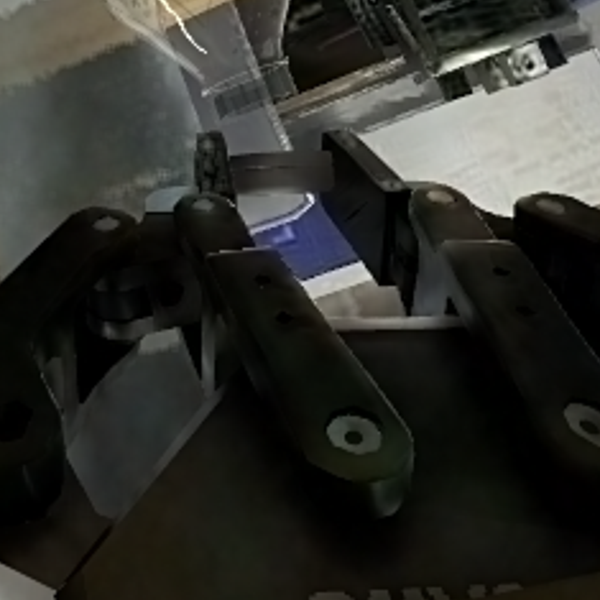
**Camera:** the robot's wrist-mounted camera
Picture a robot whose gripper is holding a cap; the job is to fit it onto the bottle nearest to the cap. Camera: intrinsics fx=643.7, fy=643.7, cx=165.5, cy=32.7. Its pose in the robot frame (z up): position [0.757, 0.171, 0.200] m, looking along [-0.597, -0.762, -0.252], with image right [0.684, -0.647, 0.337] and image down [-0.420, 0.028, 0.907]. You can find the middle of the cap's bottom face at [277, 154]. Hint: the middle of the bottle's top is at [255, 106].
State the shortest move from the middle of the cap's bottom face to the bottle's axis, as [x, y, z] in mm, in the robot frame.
[-7.5, -10.7, 0.0]
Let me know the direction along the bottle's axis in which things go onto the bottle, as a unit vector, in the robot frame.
[0.00, 0.00, -1.00]
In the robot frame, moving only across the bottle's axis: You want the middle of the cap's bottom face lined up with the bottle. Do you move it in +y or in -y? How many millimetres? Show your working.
Move right ≈ -0.6 mm, along [0.84, -0.54, 0.00]
Move away from the camera ≈ 13.0 mm, along [-0.54, -0.84, 0.00]
y: -0.6 × -0.54 + 13.0 × -0.84 = -10.6 mm
Final answer: -y, 10.6 mm
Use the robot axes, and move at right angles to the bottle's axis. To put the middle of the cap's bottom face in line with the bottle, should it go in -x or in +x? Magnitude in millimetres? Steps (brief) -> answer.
Move right ≈ -0.6 mm, along [0.84, -0.54, 0.00]
Move away from the camera ≈ 13.0 mm, along [-0.54, -0.84, 0.00]
x: -0.6 × 0.84 + 13.0 × -0.54 = -7.5 mm
Final answer: -x, 7.5 mm
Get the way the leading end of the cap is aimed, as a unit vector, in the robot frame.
[0.24, -0.17, -0.96]
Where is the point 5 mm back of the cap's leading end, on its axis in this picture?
[278, 174]
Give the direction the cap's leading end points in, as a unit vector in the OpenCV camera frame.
[-0.05, -0.97, 0.23]
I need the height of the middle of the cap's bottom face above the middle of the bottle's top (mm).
14.2 mm
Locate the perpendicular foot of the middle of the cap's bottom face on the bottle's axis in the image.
[275, 155]
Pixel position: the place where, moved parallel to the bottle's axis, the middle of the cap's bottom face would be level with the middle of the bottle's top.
[255, 100]
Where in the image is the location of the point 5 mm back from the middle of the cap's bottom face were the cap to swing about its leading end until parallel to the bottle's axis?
[284, 173]
